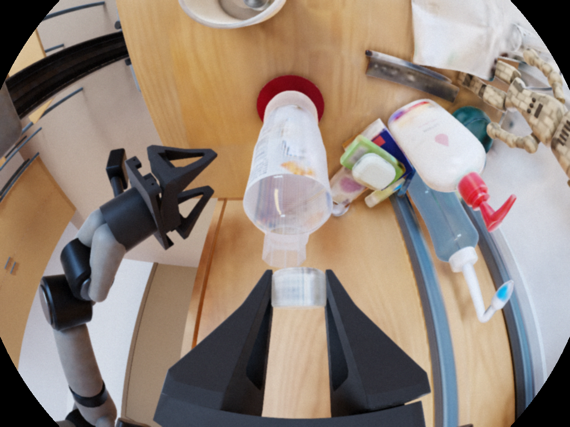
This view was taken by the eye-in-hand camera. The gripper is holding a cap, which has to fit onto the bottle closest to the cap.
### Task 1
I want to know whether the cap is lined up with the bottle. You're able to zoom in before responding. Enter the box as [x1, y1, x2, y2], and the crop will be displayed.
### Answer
[230, 210, 350, 330]
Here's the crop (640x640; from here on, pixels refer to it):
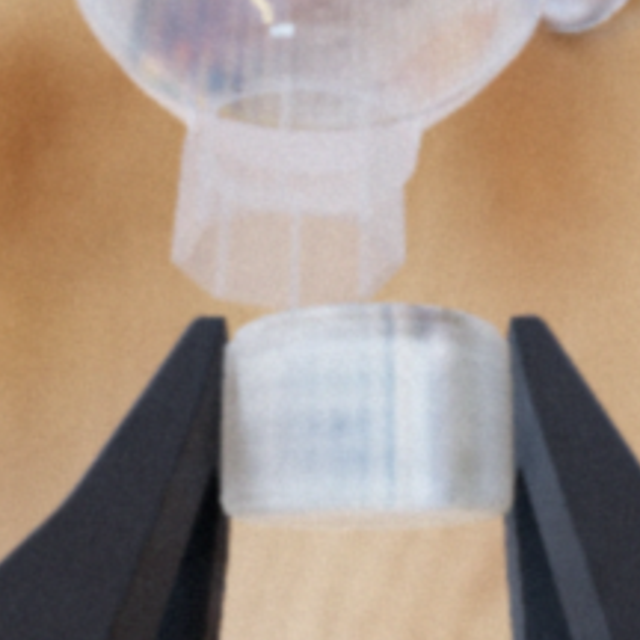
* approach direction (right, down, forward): [0.04, -0.76, 0.65]
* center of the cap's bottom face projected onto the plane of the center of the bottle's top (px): (367, 279)
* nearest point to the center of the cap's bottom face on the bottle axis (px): (284, 319)
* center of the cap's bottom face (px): (366, 335)
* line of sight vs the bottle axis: 62°
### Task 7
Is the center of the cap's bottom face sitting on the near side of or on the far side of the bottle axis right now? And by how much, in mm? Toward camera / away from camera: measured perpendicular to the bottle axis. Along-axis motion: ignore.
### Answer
3.3 mm to the far side
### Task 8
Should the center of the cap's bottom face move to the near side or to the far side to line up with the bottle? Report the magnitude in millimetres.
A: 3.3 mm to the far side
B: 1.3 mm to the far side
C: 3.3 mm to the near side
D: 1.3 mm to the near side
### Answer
C
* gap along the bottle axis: 6.5 mm
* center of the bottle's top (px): (286, 262)
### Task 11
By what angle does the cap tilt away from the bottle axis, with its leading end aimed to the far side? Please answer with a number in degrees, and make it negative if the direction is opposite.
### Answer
-11
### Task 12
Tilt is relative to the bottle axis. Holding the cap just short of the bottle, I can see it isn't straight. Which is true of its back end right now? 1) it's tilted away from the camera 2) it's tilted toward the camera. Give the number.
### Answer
1
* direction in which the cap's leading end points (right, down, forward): [0.01, -0.87, 0.50]
